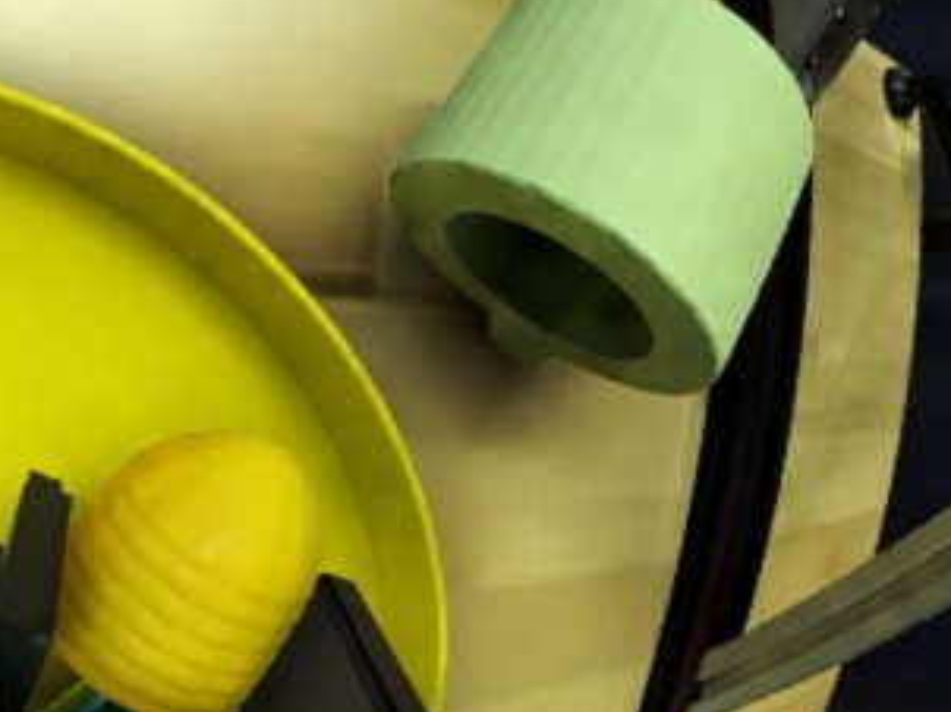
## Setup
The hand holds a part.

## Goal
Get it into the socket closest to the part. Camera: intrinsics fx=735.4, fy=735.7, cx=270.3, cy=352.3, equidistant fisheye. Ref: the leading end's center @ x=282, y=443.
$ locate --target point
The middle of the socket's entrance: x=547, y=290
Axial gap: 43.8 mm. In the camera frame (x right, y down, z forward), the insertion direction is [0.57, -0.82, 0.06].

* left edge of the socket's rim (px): x=445, y=223
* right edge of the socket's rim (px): x=644, y=358
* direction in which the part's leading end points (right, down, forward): [0.58, -0.81, -0.11]
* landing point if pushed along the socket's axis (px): x=438, y=214

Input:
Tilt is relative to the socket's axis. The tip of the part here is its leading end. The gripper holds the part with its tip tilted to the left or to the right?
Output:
The tip is tilted to the right.

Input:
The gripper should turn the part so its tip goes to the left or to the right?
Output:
So the tip goes to the left.

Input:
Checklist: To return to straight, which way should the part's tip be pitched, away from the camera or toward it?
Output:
The tip should be pitched 9° away from the camera.

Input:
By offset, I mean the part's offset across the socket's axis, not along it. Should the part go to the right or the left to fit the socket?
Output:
It should go to the right.
